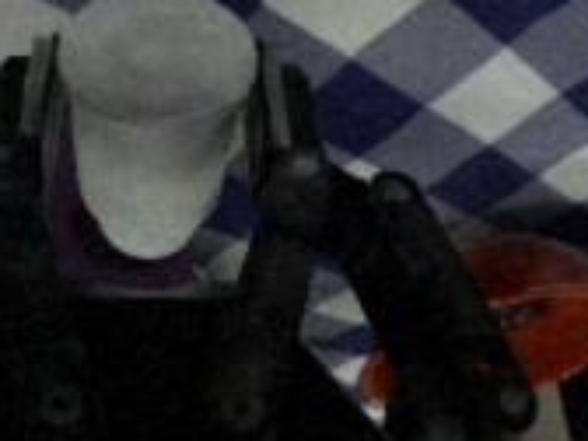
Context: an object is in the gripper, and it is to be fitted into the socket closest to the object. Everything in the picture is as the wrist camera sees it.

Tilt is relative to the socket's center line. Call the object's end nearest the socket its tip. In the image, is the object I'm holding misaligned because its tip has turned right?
Yes
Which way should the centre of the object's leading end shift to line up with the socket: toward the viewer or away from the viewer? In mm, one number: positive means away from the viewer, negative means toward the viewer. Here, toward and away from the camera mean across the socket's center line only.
20
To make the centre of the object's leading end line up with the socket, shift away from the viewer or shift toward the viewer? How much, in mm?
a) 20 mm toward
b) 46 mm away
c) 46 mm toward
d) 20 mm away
d
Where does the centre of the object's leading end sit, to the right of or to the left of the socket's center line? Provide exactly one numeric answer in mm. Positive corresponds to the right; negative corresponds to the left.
8
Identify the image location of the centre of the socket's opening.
(121, 224)
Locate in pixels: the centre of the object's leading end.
(147, 220)
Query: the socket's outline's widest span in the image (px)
104
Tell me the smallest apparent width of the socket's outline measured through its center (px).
86
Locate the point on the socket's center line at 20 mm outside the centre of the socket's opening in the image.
(131, 192)
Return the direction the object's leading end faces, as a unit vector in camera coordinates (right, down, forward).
[-0.08, 0.65, 0.76]
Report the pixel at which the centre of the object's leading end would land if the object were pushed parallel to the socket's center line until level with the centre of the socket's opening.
(127, 277)
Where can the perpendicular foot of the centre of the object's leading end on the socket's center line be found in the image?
(140, 163)
